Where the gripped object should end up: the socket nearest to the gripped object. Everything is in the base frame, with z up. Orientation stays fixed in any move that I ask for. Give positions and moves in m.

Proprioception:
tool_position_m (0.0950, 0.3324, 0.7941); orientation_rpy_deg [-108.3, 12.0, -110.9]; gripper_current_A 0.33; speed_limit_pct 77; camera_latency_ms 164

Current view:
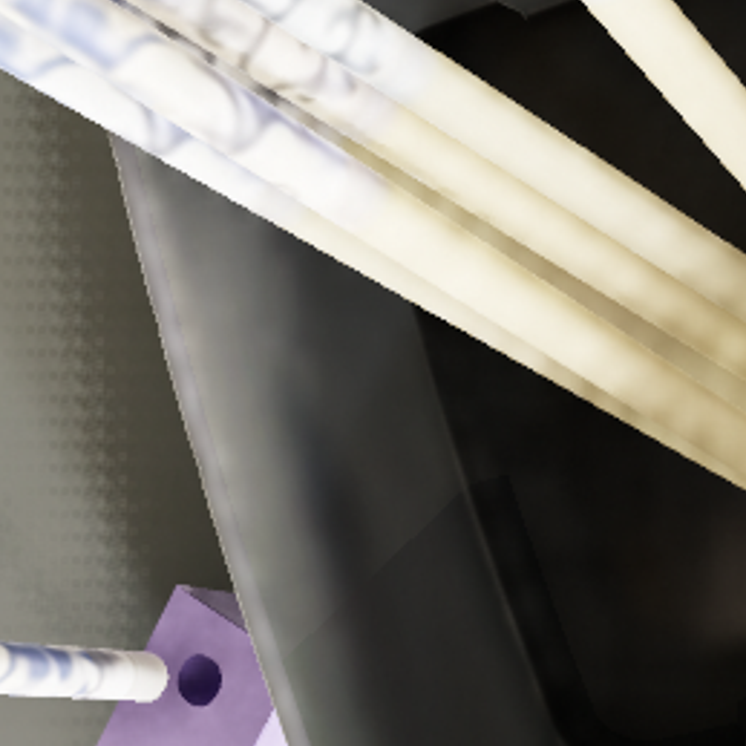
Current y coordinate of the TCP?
0.3324
